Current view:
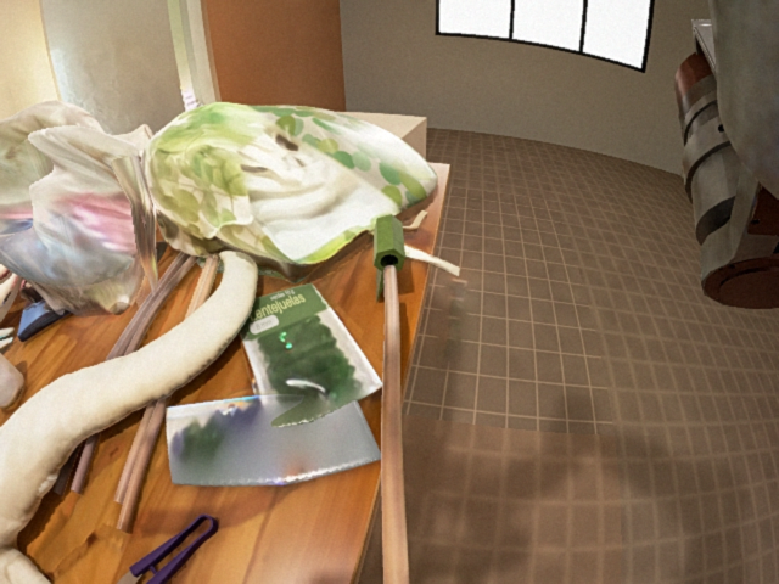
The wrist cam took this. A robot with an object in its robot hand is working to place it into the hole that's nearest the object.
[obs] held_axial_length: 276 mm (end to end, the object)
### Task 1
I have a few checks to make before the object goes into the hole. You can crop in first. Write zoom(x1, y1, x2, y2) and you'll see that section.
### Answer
zoom(330, 200, 460, 330)
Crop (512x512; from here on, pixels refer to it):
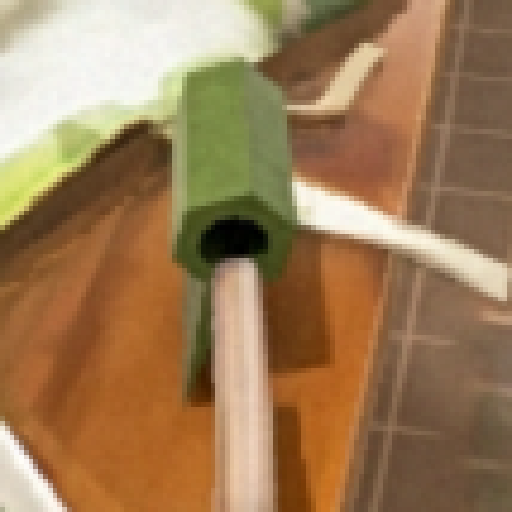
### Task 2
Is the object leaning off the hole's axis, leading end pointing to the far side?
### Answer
Yes
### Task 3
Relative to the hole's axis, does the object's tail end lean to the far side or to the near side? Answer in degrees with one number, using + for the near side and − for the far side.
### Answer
6
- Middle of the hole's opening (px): (234, 245)
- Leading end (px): (236, 277)
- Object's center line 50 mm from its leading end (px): (241, 448)
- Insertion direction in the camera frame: [-0.03, -0.68, 0.74]
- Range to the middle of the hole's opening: 27.0 cm
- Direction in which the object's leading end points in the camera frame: [-0.02, -0.59, 0.81]
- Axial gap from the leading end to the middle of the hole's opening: 13.5 mm
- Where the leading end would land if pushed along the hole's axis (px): (234, 233)
